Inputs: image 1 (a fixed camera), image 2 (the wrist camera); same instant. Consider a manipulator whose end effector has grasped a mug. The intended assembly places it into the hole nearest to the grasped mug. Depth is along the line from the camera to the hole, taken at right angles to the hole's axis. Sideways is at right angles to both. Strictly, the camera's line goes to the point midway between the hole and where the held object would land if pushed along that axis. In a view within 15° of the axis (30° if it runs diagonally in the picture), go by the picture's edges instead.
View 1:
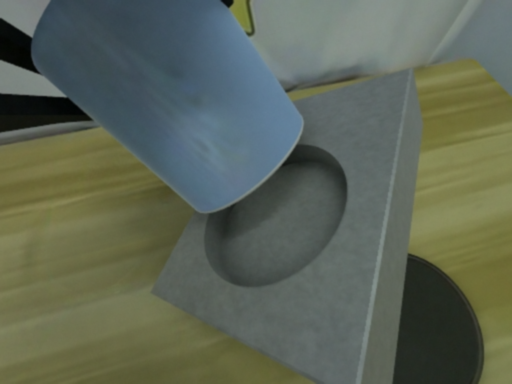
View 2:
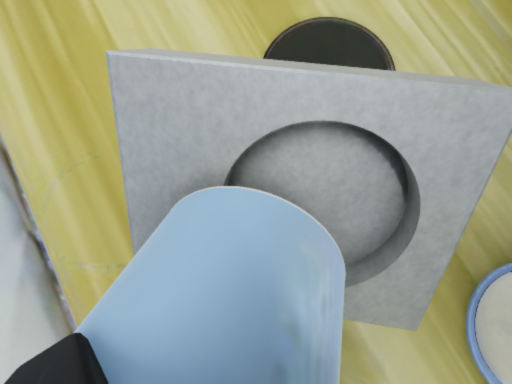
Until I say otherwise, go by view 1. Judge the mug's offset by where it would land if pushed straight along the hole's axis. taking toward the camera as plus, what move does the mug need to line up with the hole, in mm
+32 mm
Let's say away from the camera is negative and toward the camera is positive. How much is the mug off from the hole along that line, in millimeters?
-32 mm
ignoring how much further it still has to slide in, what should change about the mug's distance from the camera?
make it closer
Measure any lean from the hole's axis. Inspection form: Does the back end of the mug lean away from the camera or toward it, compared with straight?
The back end leans 12° away from the camera.
